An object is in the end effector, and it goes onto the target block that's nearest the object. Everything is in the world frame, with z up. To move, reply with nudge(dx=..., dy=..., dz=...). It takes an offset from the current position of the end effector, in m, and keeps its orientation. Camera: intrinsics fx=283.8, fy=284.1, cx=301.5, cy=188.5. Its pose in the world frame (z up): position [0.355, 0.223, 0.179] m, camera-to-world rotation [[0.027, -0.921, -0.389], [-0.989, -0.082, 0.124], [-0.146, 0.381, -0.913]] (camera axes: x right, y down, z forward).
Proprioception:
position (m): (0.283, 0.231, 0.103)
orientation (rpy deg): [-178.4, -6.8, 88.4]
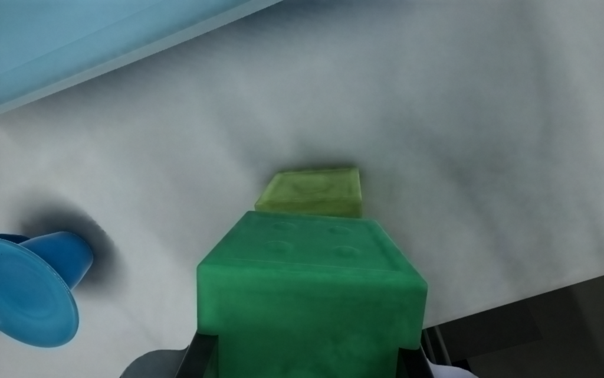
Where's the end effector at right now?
(0.283, 0.231, 0.103)
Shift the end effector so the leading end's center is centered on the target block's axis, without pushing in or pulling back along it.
nudge(dx=-0.005, dy=0.001, dz=0.000)
